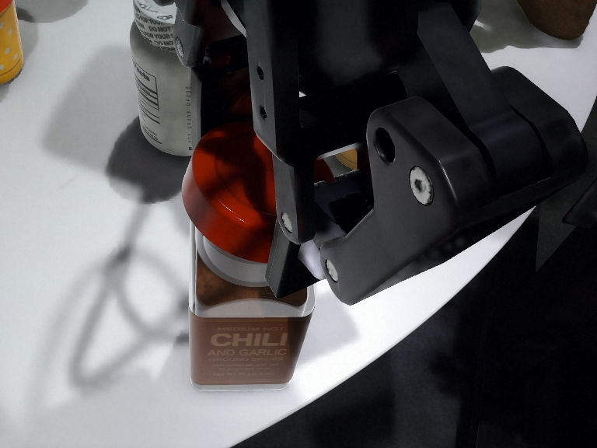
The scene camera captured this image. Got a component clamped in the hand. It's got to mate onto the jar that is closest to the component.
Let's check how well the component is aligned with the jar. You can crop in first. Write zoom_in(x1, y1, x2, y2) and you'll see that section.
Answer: zoom_in(90, 70, 350, 330)
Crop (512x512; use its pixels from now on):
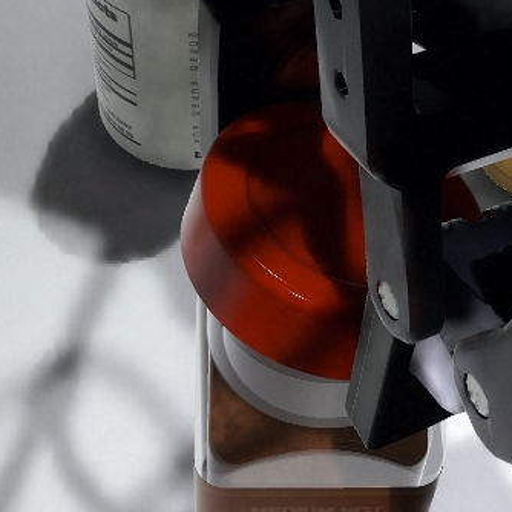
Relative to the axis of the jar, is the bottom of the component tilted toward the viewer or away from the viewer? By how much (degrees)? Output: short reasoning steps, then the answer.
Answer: Bottom at (323, 263)
10 mm back along its center line: (344, 219)
If it were straight, that would be at (328, 224)
The difference has a component of 8.2 px away from the viewer
At about 5.52 px/mm, that's 8.2 / 5.52 = 1.5 mm
Its rear end leans asin(1.5 / 10) = 9° that way, so its bottom points toward the viewer
Final answer: 9 degrees toward
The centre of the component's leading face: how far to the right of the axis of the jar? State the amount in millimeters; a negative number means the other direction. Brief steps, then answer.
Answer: Bottom at (323, 263), jar at (330, 276)
Gap along the axis ≈ 6.1 mm
Pushed straight on, it lands at (321, 285)
Its miss has a component of 7.8 px to the left
Scale that way ≈ 6.42 px/mm
Offset = 7.8 / 6.42 = 1.2 mm
Final answer: -1.2
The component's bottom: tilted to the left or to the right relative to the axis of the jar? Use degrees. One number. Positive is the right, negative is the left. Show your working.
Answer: Bottom at (323, 263)
10 mm back along its center line: (344, 219)
If it were straight, that would be at (328, 224)
The difference has a component of 15.2 px to the right
At about 6.84 px/mm, that's 15.2 / 6.84 = 2.2 mm
Its rear end leans asin(2.2 / 10) = 13° that way, so its bottom points to the left
Final answer: -13
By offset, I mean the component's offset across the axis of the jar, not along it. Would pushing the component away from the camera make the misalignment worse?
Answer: No
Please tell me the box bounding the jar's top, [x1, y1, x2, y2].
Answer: [207, 180, 450, 382]
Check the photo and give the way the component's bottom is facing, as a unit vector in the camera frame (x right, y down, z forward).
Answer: [-0.35, 0.61, 0.71]
